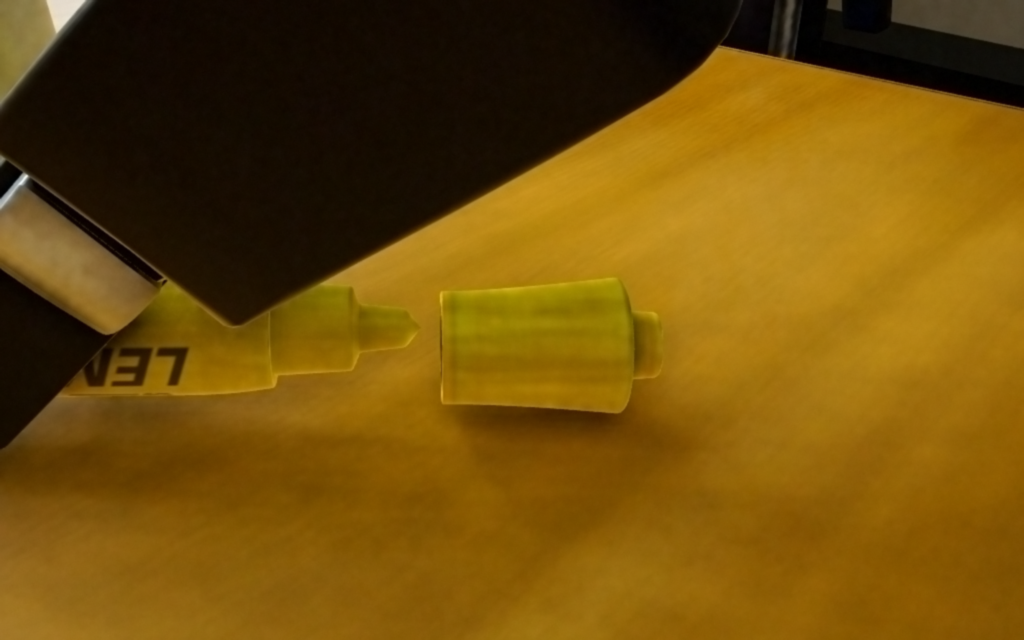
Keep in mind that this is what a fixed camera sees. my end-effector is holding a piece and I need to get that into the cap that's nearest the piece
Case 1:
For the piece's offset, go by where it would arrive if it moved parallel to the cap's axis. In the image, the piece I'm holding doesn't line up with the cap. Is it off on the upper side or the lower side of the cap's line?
upper
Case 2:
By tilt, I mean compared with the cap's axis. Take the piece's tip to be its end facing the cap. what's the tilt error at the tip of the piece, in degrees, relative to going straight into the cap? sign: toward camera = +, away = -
-2.0°
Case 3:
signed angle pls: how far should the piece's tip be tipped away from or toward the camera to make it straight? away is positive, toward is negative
-2.0°
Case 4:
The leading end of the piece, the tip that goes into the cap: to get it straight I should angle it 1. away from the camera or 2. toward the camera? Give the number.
2
